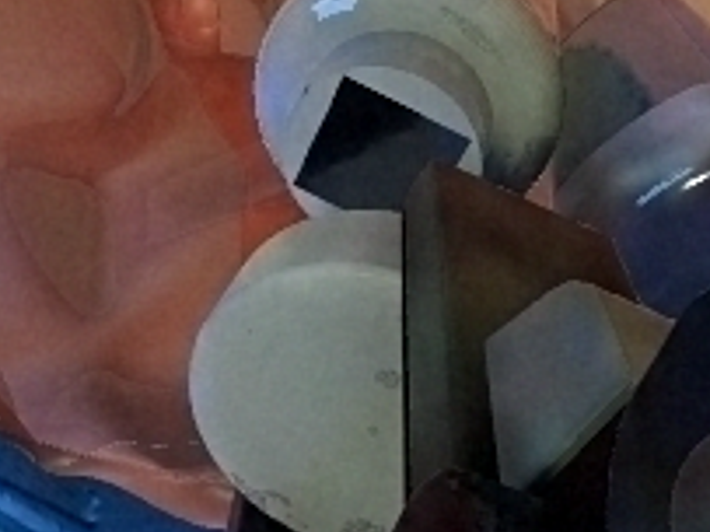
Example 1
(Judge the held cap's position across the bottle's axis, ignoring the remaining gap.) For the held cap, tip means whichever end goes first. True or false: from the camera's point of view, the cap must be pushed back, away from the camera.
False

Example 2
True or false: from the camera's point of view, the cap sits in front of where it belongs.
False

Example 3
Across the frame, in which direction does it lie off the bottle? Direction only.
right
